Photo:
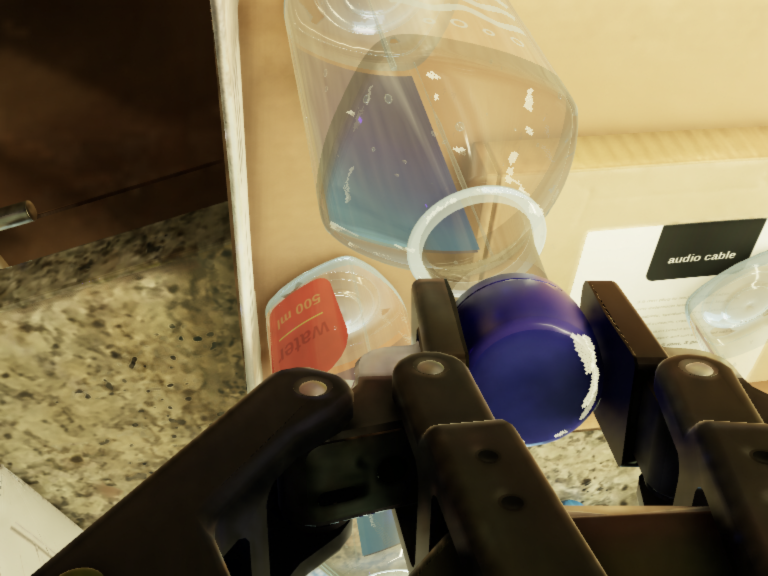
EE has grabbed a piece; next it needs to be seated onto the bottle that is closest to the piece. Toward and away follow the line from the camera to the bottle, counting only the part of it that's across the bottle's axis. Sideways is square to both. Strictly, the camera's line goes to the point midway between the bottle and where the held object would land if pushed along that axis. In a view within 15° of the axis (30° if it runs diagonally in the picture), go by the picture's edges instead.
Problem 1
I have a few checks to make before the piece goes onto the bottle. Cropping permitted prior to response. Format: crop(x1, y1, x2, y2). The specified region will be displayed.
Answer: crop(380, 160, 660, 440)
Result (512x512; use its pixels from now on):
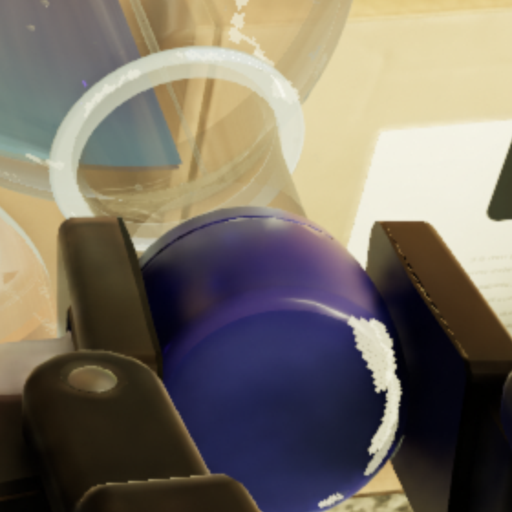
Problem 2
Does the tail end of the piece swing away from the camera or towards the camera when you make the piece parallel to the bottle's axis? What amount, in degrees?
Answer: 21.1° away
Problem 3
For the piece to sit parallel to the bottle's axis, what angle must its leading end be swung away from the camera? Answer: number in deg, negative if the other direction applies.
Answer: -21.1
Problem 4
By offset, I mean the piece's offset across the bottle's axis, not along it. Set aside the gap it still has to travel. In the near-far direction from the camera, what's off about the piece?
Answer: It's too far from the camera.
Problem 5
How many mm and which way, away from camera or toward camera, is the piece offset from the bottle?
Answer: 2 mm away from the camera.
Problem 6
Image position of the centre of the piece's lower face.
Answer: (238, 320)
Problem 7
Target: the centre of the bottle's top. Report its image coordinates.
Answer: (216, 256)
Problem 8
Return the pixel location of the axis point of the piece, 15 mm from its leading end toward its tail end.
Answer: (264, 384)
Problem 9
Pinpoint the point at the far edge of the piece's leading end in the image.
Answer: (278, 422)
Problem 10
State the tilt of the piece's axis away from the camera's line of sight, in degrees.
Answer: 29.2
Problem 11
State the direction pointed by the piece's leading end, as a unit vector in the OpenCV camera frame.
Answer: [-0.04, -0.40, 0.91]
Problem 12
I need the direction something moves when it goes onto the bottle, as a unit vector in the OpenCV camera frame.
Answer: [-0.17, -0.68, 0.71]
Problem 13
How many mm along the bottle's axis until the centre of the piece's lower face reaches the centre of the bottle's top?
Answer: 9 mm
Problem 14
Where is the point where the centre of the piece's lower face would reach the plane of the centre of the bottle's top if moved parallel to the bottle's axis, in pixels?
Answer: (217, 266)
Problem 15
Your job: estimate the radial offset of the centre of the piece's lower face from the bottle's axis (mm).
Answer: 2
